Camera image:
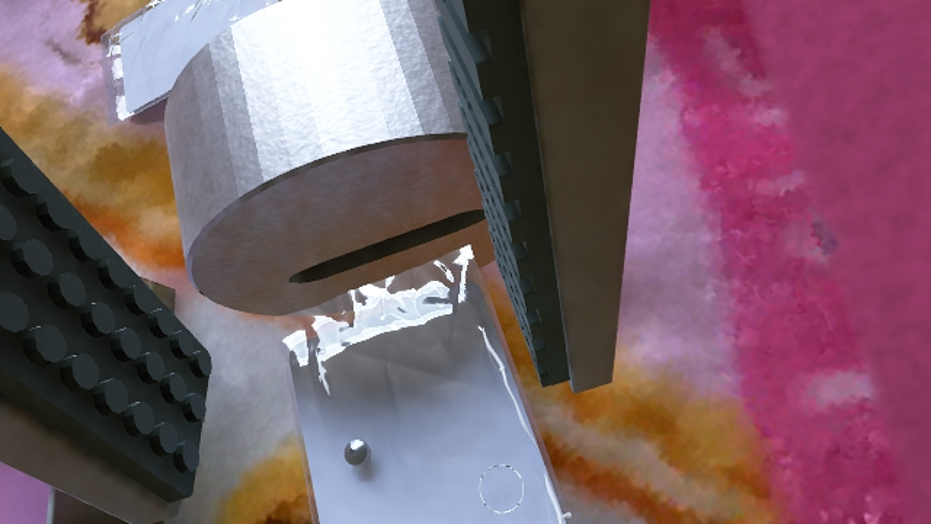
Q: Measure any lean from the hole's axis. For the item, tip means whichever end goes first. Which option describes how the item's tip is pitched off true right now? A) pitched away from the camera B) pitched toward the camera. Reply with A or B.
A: A
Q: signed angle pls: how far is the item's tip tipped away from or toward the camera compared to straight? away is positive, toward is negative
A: +6°
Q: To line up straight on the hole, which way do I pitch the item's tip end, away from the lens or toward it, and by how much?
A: Toward the lens, 6°
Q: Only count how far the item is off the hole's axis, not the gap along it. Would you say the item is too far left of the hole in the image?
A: Yes
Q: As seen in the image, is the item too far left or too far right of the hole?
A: Too far left
